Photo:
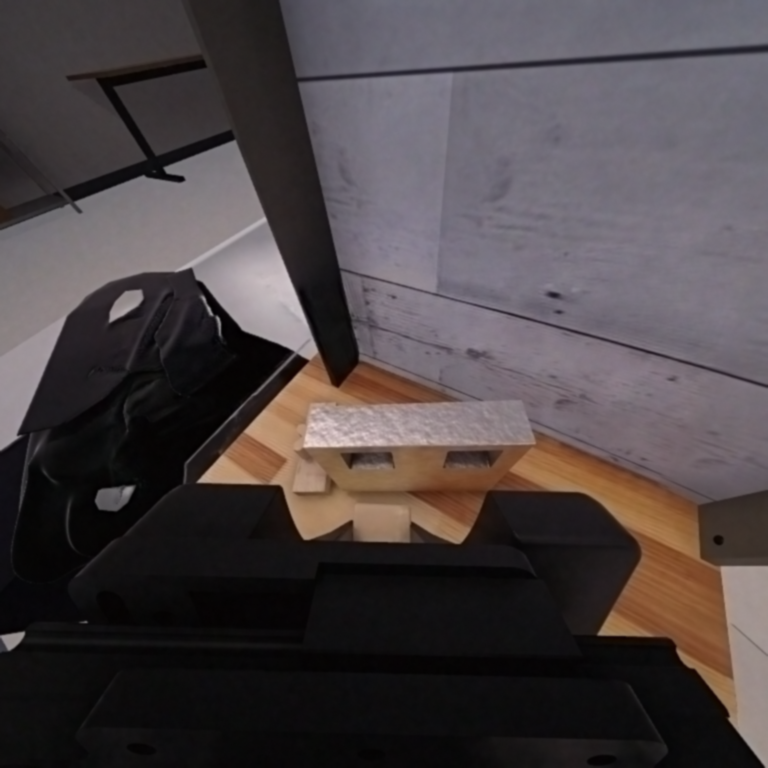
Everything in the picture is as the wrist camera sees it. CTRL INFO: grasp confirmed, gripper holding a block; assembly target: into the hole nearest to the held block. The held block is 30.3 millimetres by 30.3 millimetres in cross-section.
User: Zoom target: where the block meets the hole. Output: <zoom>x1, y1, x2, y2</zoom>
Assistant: <zoom>290, 410, 430, 550</zoom>
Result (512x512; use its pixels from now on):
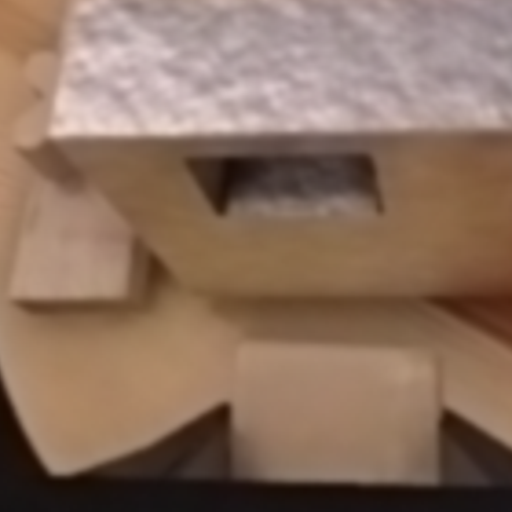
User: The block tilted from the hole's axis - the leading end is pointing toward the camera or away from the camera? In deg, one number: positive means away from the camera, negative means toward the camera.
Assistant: 1
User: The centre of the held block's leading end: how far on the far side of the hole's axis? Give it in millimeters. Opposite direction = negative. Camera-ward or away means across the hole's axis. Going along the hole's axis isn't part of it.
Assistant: -0.4
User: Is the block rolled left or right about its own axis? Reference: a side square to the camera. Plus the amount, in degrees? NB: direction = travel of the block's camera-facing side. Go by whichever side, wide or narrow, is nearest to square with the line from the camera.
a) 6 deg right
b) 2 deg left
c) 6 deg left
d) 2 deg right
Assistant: a
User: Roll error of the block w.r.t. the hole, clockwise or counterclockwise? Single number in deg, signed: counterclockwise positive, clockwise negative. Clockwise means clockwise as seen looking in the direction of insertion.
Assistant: -12
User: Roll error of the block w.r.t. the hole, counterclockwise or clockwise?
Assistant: Clockwise
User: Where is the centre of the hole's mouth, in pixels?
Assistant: (289, 187)
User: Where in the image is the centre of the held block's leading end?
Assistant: (330, 362)
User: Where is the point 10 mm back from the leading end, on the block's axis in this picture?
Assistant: (329, 433)
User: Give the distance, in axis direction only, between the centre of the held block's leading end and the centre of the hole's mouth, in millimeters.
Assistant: 27.9
